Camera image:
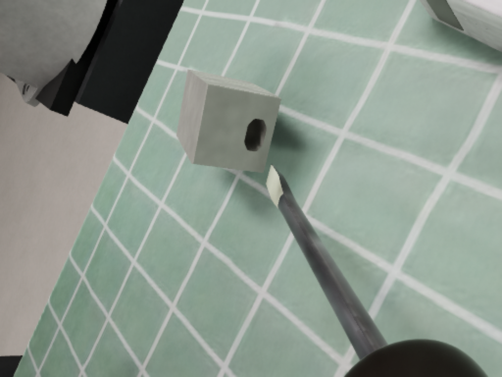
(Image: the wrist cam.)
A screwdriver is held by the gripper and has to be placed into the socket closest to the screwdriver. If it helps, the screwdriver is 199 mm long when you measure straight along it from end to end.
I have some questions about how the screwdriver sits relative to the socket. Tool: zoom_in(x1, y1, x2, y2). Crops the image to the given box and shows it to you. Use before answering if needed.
zoom_in(210, 90, 350, 230)
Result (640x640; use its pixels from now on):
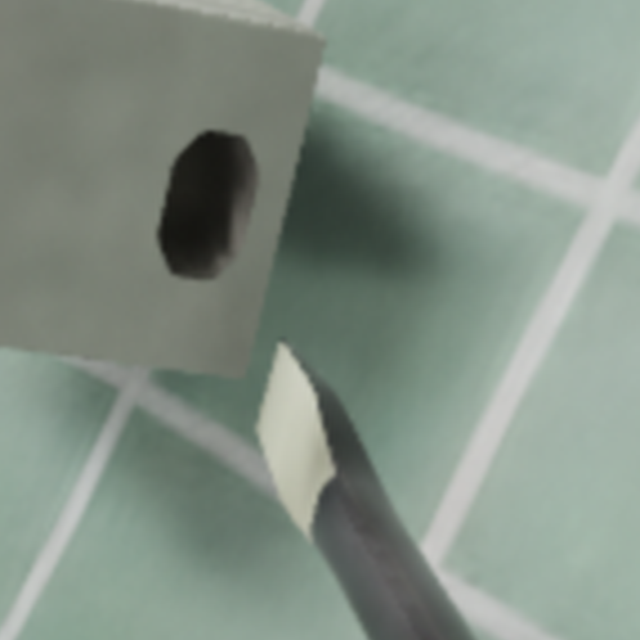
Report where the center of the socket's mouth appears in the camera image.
(208, 206)
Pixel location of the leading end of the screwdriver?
(273, 386)
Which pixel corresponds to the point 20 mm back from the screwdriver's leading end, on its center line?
(328, 481)
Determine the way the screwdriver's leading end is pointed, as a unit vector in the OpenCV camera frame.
[-0.16, -0.36, 0.92]
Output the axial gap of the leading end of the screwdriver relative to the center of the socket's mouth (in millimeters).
20.7 mm
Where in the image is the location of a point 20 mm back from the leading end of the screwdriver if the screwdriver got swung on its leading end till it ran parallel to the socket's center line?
(365, 481)
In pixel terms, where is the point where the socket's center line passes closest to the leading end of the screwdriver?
(287, 274)
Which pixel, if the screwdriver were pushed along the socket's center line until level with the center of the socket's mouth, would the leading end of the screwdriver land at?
(197, 307)
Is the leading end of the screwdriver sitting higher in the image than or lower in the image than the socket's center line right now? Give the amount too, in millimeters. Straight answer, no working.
lower, 9.1 mm
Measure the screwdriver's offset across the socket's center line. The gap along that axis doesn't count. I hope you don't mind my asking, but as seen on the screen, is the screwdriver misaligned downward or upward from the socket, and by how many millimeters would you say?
Downward, 9.1 mm
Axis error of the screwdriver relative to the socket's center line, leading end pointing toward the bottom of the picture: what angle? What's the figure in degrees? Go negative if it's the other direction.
0.8
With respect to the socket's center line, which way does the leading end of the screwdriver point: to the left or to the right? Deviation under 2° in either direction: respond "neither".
right
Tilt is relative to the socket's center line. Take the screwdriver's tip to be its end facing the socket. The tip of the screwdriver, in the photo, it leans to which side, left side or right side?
right
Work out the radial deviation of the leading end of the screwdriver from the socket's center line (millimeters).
9.2 mm
